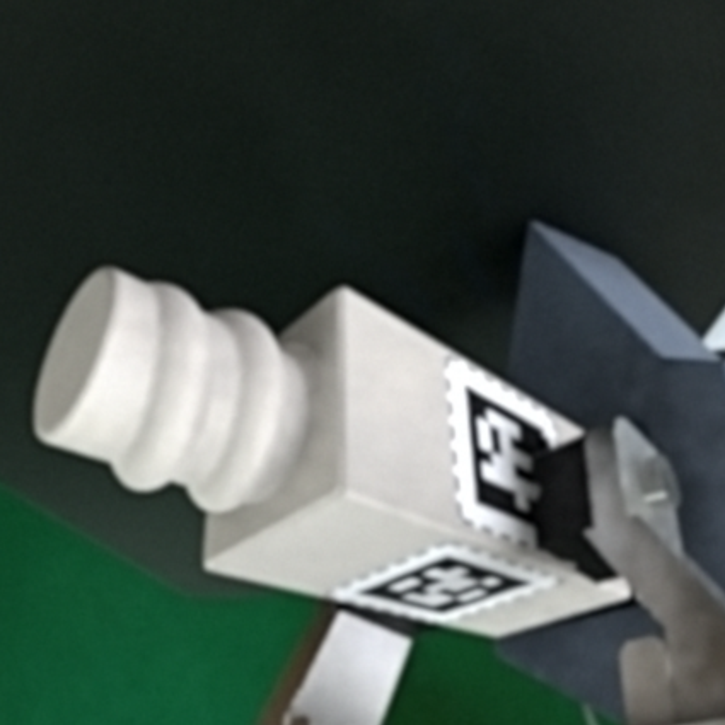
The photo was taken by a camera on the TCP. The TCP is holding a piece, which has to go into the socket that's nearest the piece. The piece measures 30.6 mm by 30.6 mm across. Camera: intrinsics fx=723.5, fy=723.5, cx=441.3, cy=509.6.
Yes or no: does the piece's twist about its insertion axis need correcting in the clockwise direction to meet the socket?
Yes

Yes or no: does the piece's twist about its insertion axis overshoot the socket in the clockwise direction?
No

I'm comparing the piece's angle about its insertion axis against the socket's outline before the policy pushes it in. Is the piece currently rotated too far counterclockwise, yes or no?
Yes.

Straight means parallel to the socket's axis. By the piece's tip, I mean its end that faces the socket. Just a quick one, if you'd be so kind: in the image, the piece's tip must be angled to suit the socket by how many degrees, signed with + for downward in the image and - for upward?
-12°

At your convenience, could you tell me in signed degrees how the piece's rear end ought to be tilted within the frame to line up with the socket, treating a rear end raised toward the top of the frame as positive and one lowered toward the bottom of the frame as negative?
-12°

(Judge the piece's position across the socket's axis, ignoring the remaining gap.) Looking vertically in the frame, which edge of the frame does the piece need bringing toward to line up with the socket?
The top edge

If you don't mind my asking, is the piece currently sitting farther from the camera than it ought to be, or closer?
farther

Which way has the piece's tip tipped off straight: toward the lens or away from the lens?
Away from the lens, by 5°.

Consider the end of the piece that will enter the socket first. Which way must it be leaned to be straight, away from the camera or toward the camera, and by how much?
Toward the camera, 5°

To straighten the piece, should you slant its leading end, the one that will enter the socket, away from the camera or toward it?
toward
